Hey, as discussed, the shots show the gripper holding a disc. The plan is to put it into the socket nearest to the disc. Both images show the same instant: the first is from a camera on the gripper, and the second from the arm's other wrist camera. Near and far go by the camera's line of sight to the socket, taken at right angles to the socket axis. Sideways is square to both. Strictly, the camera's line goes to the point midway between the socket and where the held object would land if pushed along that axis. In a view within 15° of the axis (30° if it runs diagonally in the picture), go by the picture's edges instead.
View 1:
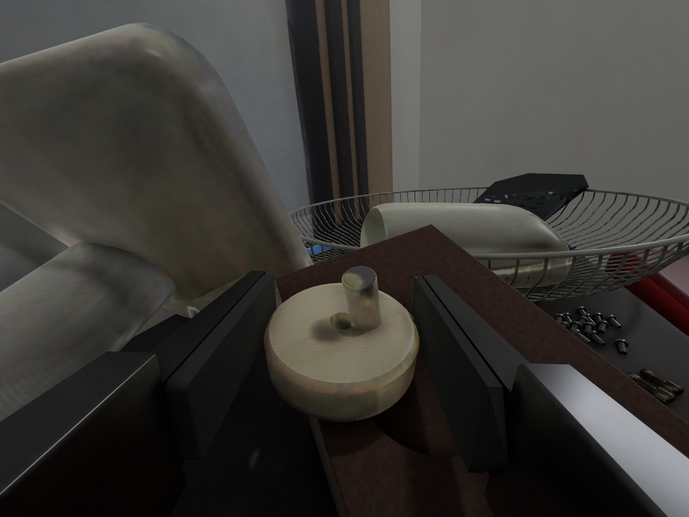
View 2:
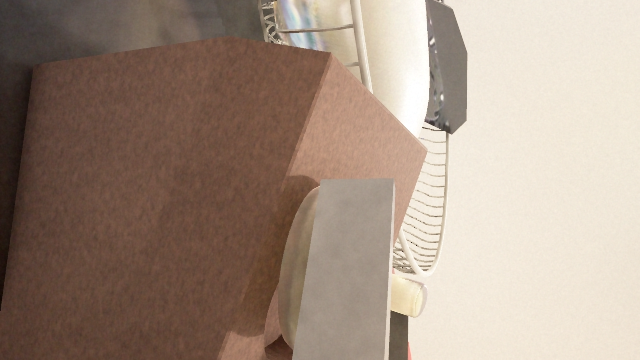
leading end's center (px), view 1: [341, 353]
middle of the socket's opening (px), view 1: [424, 368]
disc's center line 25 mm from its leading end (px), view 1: [342, 280]
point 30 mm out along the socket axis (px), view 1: [439, 305]
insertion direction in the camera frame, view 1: [0.09, 0.75, 0.66]
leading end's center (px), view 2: [310, 265]
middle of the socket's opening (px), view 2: [311, 300]
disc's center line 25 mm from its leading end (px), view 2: [411, 283]
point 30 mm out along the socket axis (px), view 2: [406, 344]
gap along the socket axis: 7.3 mm
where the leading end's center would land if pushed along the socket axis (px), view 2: [287, 255]
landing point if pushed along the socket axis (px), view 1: [344, 365]

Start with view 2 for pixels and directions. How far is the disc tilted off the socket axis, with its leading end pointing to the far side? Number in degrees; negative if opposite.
-10

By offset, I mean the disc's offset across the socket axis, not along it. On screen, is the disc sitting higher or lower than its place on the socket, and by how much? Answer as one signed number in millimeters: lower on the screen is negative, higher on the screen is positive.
+8.2 mm

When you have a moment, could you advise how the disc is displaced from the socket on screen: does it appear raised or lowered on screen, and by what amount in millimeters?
Raised, 8.2 mm

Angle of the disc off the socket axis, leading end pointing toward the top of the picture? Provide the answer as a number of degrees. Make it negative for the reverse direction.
-12

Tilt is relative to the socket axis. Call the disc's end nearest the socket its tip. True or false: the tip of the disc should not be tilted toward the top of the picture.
False

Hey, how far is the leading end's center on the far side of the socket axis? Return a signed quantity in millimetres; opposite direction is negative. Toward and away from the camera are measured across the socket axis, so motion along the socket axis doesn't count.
-22.7

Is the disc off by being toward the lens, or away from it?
Toward the lens, 22.7 mm.

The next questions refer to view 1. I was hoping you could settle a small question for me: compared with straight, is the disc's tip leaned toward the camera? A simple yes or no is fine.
Yes

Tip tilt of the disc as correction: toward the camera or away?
As correction, the tip should be tilted 15° away from the camera.
